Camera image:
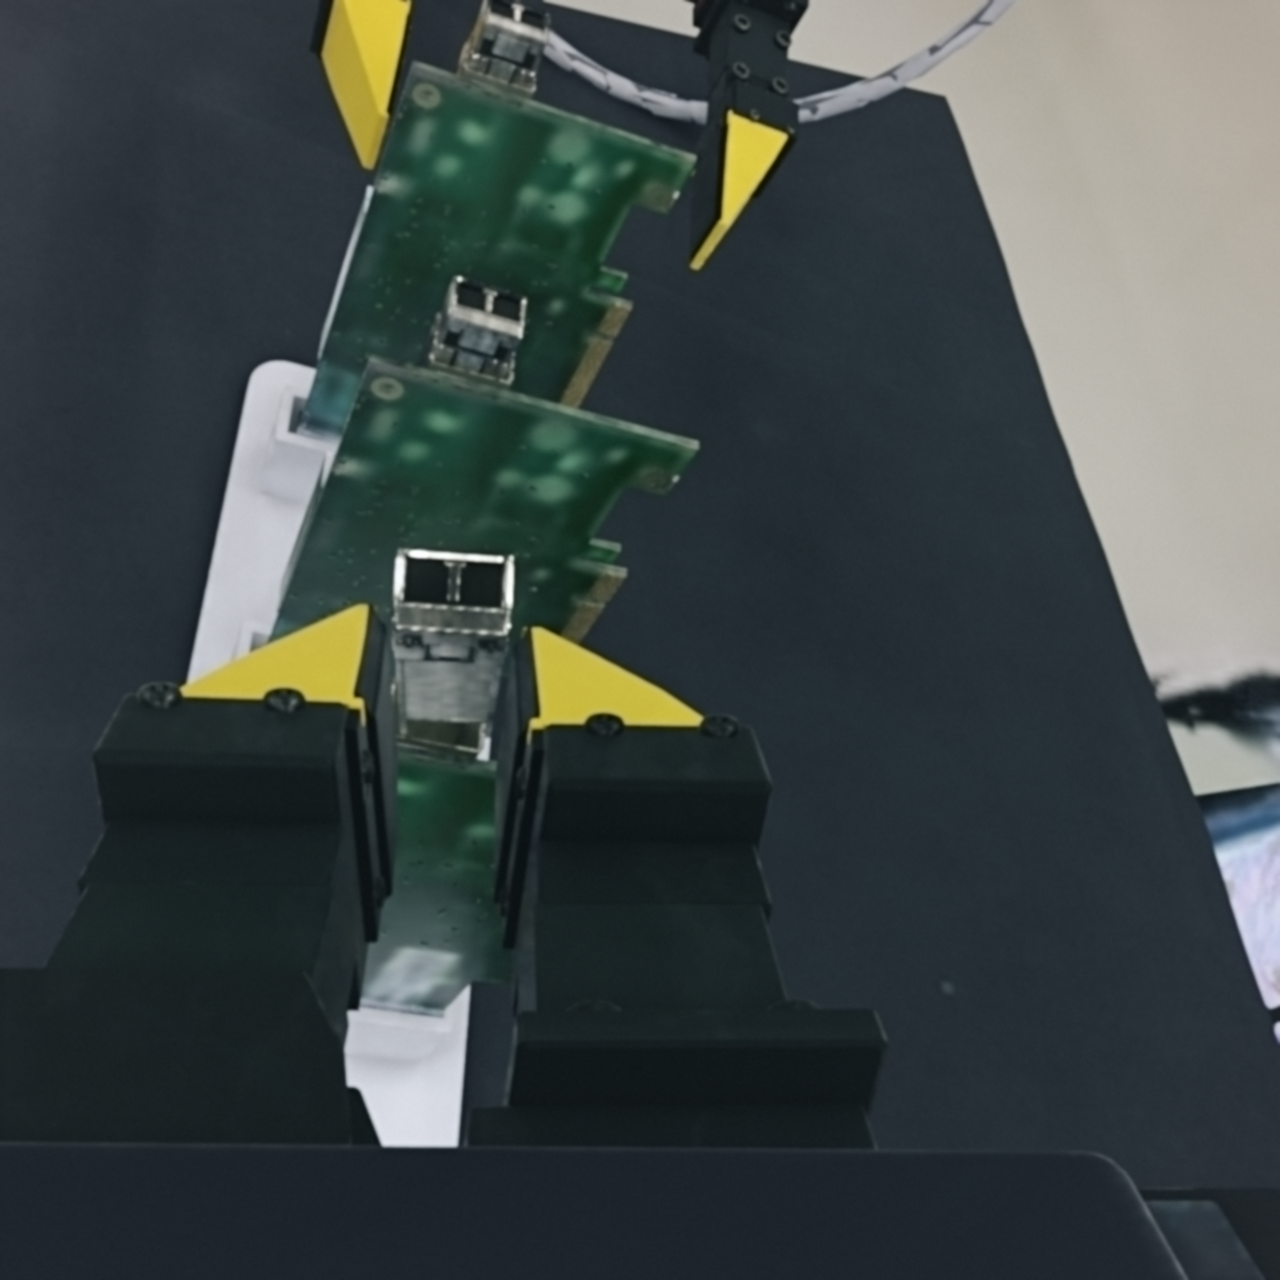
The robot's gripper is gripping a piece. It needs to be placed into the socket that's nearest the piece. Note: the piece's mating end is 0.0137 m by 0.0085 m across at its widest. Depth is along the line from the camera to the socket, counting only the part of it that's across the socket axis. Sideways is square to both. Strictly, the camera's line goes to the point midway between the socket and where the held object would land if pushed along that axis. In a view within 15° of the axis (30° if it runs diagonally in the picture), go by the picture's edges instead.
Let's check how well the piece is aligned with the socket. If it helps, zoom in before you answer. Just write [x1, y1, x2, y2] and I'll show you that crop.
[290, 460, 660, 830]
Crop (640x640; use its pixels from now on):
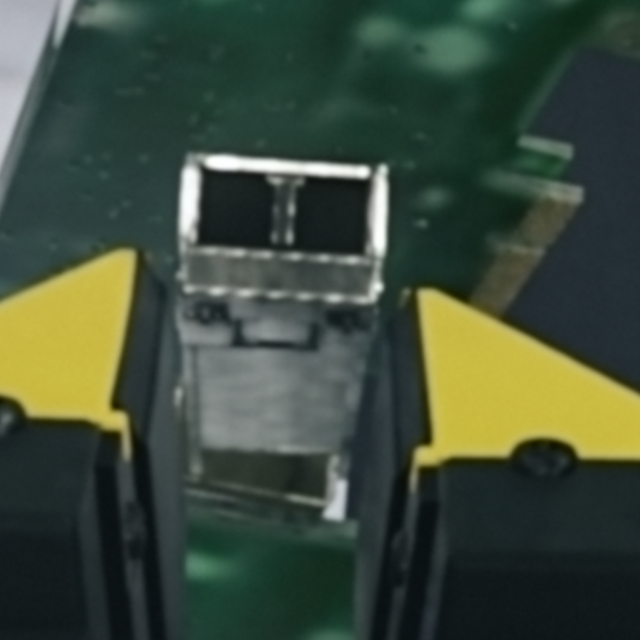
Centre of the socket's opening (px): [255, 440]
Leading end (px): [271, 434]
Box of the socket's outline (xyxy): [172, 378, 334, 503]
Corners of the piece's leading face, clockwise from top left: [195, 383], [352, 392], [347, 485], [189, 476]
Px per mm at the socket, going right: 11.3
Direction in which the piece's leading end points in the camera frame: [-0.14, 0.30, 0.94]
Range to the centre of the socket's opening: 23.4 cm
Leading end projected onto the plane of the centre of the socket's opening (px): [258, 456]
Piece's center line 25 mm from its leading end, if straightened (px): [356, 294]
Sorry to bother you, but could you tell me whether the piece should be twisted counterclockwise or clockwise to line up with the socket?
Clockwise
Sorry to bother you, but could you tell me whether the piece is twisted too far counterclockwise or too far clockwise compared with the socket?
Counterclockwise
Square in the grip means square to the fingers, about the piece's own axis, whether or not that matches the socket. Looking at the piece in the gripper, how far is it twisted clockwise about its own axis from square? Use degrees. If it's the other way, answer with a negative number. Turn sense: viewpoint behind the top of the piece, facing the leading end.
0.6
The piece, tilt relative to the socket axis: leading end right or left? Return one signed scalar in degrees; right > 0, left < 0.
7.0
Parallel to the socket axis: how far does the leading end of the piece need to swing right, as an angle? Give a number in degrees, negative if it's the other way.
-7.0
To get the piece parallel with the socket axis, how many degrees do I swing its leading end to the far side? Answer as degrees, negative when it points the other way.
-18.1
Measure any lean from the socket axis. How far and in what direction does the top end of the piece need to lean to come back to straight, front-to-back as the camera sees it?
18.1° away from the camera
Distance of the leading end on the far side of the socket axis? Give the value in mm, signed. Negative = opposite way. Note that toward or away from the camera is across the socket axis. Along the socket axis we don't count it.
-1.2
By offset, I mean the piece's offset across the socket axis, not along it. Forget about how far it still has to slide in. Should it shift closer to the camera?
No
